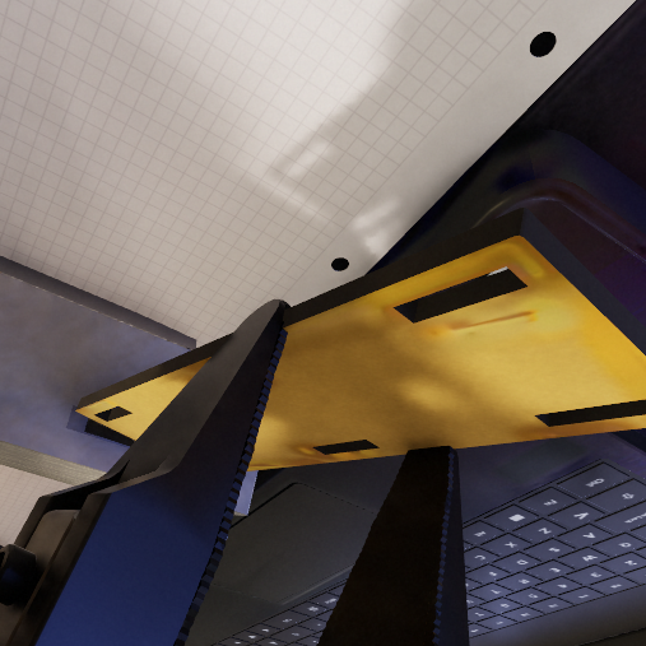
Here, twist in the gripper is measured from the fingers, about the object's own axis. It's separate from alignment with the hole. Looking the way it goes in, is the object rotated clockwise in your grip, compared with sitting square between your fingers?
No
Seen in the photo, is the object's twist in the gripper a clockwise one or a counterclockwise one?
It's a counterclockwise twist.
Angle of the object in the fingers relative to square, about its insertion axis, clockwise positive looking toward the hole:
-5°
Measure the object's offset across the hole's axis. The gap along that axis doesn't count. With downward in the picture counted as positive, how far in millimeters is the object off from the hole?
-2.4 mm
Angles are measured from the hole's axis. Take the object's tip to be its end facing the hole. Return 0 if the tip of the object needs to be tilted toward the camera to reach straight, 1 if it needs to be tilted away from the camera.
1
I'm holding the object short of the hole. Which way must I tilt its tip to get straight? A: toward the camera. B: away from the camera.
B
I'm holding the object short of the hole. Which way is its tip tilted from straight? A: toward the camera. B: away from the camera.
A
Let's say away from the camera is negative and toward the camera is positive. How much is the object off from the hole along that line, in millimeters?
+5.0 mm
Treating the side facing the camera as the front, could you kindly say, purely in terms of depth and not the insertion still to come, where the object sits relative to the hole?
In front of it
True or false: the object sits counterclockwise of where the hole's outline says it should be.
False.
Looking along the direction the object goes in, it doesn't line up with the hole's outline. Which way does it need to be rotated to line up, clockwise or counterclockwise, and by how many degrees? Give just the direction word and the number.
counterclockwise 6
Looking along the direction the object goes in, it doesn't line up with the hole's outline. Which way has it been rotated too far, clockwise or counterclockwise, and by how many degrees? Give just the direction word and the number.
clockwise 6
